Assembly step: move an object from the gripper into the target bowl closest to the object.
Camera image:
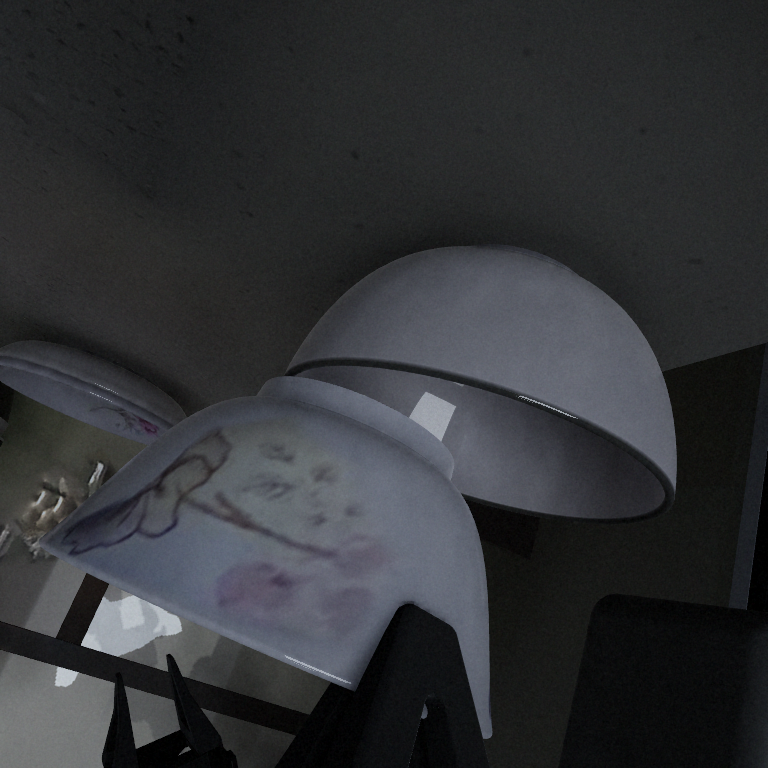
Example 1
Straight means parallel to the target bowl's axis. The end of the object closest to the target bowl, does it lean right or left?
It leans right.
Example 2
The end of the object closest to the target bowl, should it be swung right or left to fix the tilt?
It should be swung left.
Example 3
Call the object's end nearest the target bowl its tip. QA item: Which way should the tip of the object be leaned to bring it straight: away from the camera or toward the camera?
The tip should be leaned 2° toward the camera.
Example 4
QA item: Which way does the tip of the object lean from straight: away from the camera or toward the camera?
The tip leans 2° away from the camera.
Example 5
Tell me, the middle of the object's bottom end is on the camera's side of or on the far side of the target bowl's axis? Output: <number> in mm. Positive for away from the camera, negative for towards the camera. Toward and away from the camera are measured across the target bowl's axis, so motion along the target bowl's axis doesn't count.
-3
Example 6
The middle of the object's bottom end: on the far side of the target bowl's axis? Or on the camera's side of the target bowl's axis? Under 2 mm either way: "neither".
camera's side
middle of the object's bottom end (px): (357,428)
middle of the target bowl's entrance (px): (463,456)
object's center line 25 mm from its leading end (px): (321,511)
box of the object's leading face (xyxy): [263, 374, 455, 474]
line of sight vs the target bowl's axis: 75°
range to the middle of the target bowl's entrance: 18.4 cm
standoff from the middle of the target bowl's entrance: 3 mm
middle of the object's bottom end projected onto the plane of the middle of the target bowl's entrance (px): (361,418)
